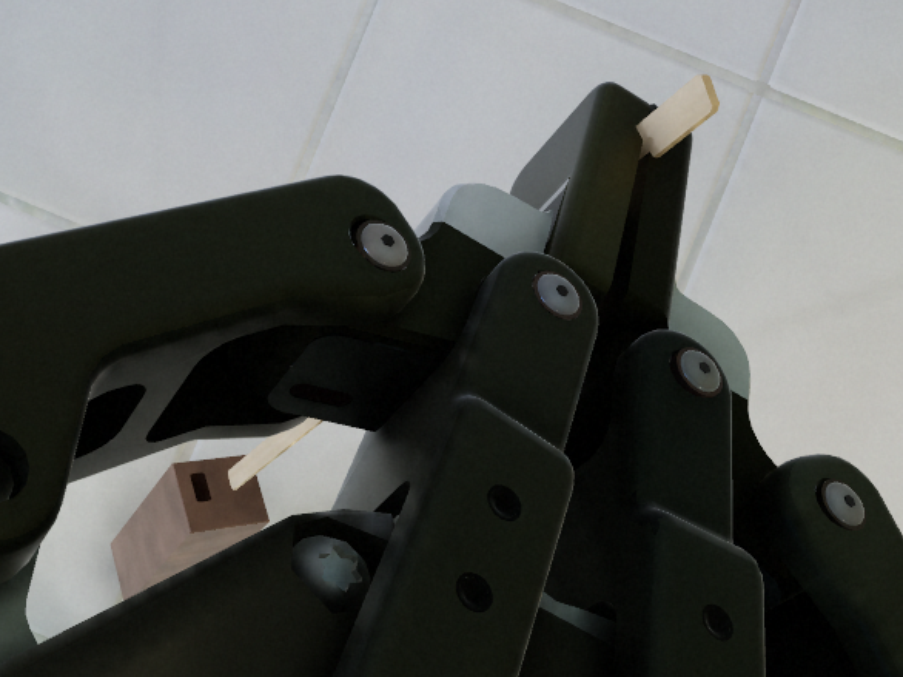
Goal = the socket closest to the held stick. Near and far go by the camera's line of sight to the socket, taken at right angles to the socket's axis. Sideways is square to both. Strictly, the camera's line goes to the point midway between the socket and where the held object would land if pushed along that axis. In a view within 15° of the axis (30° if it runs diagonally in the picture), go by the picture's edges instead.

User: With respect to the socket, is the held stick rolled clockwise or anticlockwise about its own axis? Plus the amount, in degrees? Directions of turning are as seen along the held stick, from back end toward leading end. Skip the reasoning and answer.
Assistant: anticlockwise, 2°
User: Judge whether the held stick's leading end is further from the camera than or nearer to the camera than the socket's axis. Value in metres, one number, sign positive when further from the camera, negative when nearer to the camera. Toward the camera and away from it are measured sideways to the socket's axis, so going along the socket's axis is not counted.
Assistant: -0.0004
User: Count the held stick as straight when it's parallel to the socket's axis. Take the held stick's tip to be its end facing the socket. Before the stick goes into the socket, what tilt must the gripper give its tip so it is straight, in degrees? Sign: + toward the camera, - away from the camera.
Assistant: +10°
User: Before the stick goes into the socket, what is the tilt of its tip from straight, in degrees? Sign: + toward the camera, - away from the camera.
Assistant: -10°
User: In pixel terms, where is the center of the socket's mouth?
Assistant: (200, 487)
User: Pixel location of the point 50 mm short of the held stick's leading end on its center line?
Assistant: (306, 419)
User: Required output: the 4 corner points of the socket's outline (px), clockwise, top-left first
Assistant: (189, 473), (204, 472), (211, 500), (197, 502)
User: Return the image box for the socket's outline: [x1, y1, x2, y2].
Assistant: [189, 472, 211, 502]
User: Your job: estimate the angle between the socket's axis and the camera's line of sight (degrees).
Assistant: 30°
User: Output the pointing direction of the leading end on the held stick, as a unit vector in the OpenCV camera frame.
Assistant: [-0.37, 0.31, 0.88]
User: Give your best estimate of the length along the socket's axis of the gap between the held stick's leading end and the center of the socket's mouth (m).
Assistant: 0.0122 m
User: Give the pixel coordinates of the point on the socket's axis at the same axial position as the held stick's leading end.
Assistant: (218, 466)
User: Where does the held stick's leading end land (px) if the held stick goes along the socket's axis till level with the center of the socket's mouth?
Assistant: (214, 500)
